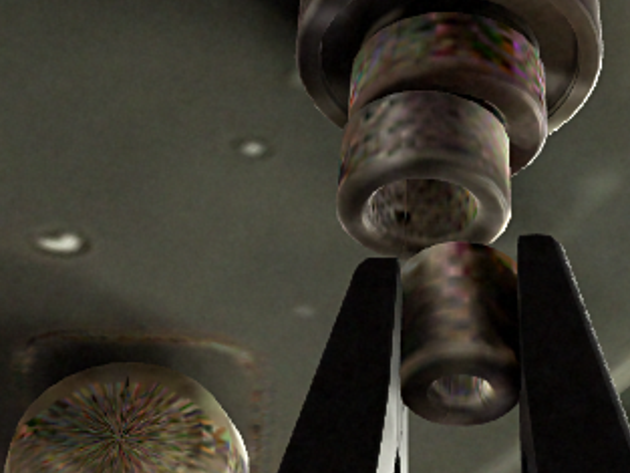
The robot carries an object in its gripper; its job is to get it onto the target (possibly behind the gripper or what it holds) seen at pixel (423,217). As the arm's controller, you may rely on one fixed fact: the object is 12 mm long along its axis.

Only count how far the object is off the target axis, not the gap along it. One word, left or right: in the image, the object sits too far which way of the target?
right
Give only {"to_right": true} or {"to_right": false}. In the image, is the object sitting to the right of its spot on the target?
{"to_right": true}
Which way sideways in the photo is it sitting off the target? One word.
right
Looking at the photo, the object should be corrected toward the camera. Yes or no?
Yes
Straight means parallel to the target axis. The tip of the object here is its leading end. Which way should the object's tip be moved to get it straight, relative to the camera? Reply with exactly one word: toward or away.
toward
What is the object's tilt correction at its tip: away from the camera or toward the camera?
The tip needs 3° toward the camera.
